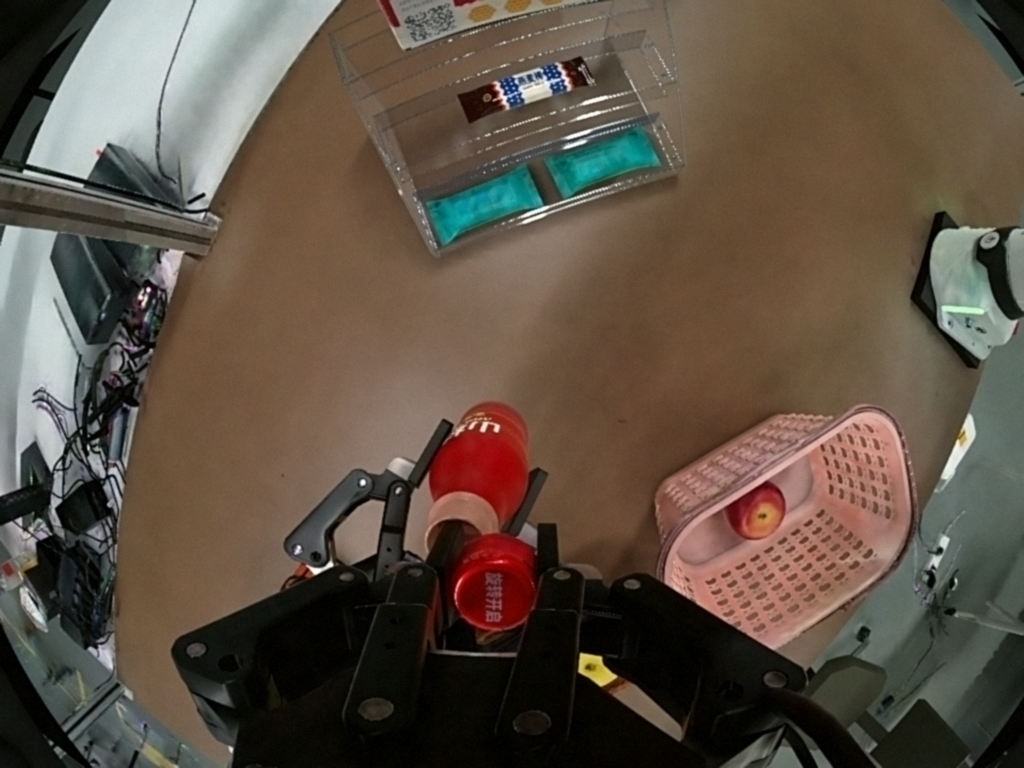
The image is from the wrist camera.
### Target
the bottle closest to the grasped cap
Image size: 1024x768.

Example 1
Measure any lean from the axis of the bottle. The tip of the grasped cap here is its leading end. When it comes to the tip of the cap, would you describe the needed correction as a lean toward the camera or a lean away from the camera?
Toward

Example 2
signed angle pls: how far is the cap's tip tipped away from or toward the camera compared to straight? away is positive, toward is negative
+3.3°

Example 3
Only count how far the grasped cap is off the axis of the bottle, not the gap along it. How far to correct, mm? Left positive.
16 mm

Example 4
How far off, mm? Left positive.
-16 mm

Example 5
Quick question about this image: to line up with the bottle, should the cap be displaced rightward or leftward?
It should be displaced leftward.
